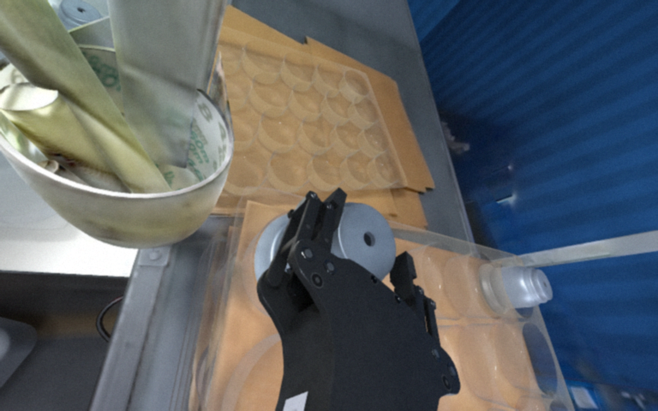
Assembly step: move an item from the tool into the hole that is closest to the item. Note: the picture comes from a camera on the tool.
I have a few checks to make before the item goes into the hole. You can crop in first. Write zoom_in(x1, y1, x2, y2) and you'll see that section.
zoom_in(170, 140, 390, 360)
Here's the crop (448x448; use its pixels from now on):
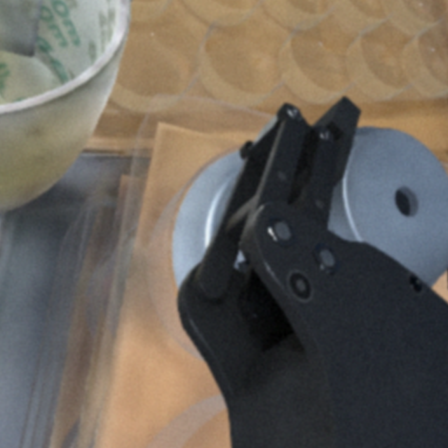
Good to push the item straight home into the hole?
No. Move the item 4 mm away from the camera. Then push it straight in.
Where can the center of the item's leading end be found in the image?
[276, 249]
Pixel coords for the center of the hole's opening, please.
[283, 247]
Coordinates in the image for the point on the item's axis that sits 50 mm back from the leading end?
[345, 224]
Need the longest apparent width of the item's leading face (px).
220 px
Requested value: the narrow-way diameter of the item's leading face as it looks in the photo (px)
188 px
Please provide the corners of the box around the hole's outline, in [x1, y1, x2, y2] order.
[168, 140, 373, 376]
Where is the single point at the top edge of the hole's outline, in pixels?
[247, 140]
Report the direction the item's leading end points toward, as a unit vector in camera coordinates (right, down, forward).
[-0.56, 0.36, 0.75]
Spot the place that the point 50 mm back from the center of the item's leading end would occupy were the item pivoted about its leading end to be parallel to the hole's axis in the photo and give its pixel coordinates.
[343, 225]
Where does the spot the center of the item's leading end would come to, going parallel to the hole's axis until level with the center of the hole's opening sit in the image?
[274, 250]
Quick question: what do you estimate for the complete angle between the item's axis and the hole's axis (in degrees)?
1.1°
